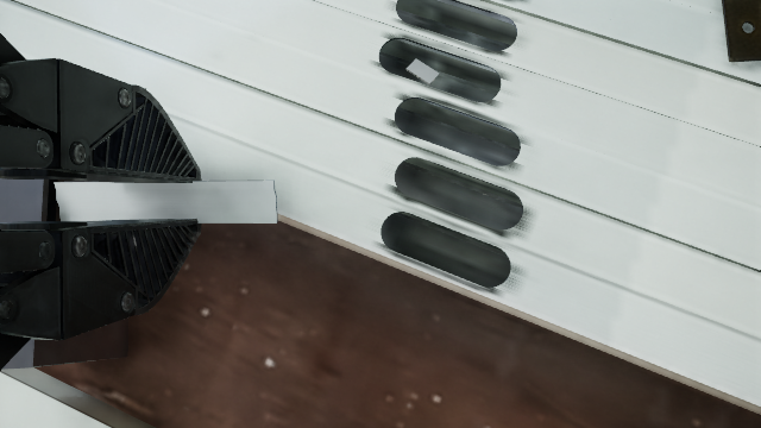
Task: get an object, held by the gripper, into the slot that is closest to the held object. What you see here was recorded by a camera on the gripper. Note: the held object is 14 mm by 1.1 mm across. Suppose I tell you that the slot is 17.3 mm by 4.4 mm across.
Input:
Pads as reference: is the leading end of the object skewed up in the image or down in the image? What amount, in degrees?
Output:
0°
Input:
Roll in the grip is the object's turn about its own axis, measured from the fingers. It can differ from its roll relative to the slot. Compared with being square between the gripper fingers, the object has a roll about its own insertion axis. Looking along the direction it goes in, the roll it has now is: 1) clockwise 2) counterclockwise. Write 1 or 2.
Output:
2
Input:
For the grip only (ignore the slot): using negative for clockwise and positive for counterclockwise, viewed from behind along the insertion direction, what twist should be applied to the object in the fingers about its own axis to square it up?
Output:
-14°
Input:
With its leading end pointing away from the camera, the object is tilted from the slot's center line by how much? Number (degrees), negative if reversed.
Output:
2
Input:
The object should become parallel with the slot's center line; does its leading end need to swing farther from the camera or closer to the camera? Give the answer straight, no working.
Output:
closer
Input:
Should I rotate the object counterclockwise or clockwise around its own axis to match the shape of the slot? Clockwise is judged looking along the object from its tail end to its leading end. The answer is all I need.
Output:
clockwise
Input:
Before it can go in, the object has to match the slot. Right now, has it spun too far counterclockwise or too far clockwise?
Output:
counterclockwise
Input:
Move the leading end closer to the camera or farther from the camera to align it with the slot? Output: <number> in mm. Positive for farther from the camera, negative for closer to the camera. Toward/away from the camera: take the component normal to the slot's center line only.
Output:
0
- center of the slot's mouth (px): x=52, y=202
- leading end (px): x=58, y=202
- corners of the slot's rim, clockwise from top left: x=49, y=175, x=57, y=178, x=55, y=228, x=46, y=226
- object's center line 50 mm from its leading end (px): x=200, y=202
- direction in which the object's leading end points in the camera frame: [-0.99, 0.00, 0.12]
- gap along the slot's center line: 2 mm
